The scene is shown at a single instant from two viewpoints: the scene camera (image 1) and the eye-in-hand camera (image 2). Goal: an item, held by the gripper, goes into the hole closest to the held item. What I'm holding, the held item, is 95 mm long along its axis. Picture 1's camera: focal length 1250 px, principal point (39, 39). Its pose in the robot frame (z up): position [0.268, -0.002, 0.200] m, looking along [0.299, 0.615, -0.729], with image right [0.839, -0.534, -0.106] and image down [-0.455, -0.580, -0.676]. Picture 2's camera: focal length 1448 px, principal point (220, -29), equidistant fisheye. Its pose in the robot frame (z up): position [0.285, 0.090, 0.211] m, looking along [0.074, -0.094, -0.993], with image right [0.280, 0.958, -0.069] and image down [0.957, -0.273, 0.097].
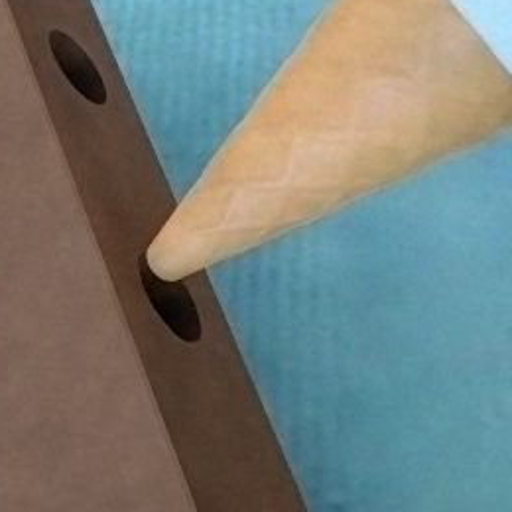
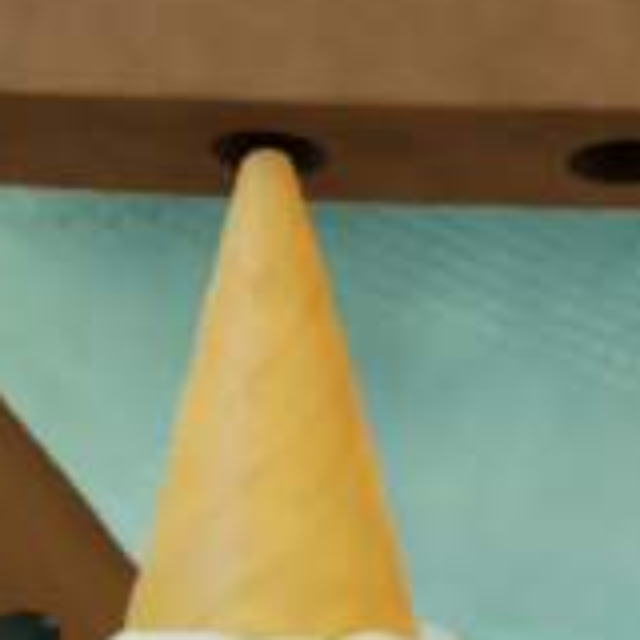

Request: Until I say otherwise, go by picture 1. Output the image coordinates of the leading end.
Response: (154, 270)

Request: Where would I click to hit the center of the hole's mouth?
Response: (170, 296)

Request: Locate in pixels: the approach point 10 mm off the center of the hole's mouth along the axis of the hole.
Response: (228, 260)

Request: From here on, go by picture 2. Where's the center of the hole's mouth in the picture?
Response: (269, 154)

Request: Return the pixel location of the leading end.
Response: (266, 151)

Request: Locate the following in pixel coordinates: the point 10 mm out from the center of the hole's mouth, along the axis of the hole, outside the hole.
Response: (261, 237)

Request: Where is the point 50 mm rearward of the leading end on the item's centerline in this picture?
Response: (271, 615)

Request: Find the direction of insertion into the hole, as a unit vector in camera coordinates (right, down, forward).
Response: [0.10, -0.88, 0.46]

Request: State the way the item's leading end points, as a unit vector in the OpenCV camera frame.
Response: [0.00, -0.86, 0.51]

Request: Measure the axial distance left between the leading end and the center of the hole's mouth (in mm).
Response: 2.6 mm

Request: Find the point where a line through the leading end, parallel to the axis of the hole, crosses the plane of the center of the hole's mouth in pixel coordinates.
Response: (268, 129)

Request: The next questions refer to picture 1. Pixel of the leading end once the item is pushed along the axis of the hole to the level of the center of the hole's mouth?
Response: (138, 279)

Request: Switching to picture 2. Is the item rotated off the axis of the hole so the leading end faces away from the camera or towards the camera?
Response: away

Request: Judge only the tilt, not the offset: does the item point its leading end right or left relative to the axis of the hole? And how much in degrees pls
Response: left, 6 deg

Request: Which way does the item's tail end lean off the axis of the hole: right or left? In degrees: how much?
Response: right, 6 deg

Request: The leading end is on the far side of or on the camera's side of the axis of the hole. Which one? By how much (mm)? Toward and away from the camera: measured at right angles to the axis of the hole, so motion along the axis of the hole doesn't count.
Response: camera's side, 7.6 mm

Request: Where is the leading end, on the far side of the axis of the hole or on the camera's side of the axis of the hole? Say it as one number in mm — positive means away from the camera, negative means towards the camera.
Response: -7.6

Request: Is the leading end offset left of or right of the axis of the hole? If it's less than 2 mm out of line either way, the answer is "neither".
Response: neither

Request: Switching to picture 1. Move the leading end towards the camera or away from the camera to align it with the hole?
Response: away
